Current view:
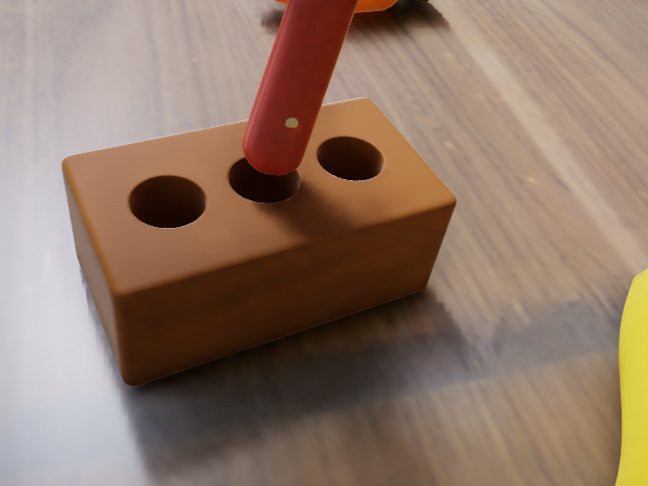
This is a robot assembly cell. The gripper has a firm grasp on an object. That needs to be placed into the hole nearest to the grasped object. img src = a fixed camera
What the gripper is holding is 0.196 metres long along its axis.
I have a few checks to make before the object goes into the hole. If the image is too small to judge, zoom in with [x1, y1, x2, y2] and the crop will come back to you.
[130, 0, 440, 310]
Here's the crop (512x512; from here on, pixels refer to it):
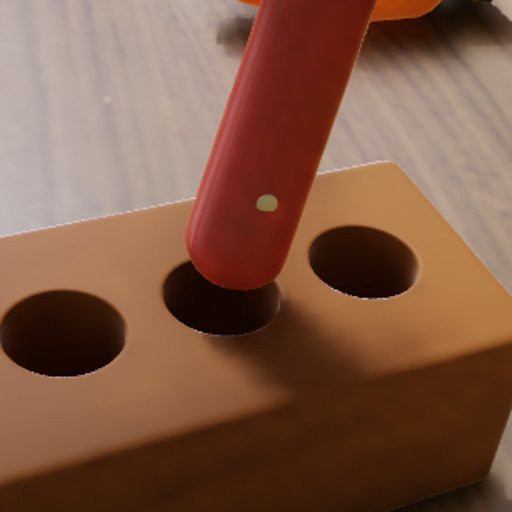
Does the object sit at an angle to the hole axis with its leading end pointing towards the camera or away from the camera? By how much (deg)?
7° towards
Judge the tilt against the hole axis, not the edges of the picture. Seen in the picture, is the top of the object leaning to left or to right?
right
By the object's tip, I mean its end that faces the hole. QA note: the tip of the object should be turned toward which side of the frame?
Right
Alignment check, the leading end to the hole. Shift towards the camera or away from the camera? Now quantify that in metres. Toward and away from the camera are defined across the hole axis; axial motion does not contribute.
0.000 m
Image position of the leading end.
[225, 274]
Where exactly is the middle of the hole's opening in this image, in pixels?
[222, 294]
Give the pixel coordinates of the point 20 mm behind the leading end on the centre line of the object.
[263, 174]
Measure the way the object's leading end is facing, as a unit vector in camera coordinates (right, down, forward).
[-0.35, 0.72, 0.60]
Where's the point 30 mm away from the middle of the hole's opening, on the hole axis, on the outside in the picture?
[234, 146]
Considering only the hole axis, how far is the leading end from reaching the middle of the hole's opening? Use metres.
0.005 m
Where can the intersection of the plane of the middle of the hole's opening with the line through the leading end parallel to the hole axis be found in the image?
[223, 296]
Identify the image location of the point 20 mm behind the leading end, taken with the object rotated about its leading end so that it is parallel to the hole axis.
[233, 176]
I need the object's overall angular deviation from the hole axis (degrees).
15
